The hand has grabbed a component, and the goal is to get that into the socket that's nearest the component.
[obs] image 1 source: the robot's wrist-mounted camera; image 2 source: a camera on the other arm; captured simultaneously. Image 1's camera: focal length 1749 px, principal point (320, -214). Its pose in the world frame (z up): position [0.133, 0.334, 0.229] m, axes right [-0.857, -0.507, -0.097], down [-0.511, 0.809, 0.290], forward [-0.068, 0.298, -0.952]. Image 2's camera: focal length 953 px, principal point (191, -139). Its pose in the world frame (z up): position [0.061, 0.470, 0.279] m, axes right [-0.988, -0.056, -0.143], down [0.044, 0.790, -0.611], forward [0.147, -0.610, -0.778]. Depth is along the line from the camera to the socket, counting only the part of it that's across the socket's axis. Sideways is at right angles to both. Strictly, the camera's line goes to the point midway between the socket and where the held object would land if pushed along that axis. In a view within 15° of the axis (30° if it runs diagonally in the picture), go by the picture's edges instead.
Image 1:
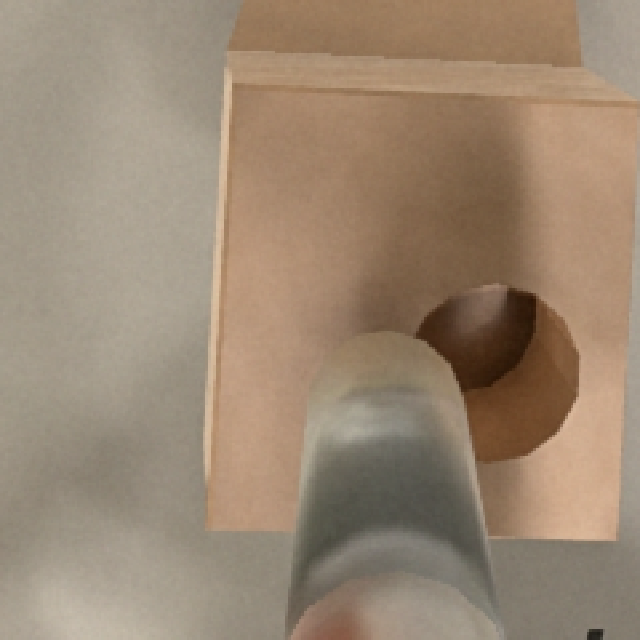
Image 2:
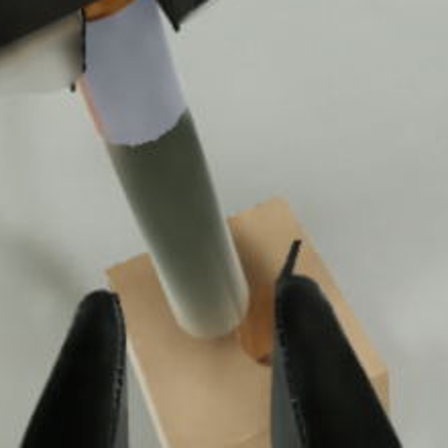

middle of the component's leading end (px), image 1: (385, 406)
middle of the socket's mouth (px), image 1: (492, 373)
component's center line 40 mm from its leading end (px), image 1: (391, 594)
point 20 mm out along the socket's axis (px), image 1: (531, 442)
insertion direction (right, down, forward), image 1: [-0.08, 0.02, 1.00]
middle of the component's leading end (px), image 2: (211, 303)
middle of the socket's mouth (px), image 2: (280, 323)
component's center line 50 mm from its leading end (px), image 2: (145, 124)
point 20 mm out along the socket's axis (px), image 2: (271, 258)
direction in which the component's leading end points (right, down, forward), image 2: [0.22, 0.81, 0.54]
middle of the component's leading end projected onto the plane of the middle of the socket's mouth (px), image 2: (220, 347)
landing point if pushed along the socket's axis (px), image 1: (369, 361)
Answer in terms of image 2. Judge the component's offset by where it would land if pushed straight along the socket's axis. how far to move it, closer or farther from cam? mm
farther, 2.6 mm
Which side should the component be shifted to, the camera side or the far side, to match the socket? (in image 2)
The far side, 2.6 mm.
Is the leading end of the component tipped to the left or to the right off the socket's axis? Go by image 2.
right
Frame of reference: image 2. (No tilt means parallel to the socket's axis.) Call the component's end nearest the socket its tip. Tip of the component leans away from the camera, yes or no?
Yes
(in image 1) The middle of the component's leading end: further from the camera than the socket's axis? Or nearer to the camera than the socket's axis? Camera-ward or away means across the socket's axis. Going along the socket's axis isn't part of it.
nearer
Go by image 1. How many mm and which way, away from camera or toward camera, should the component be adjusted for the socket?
6.5 mm away from the camera.
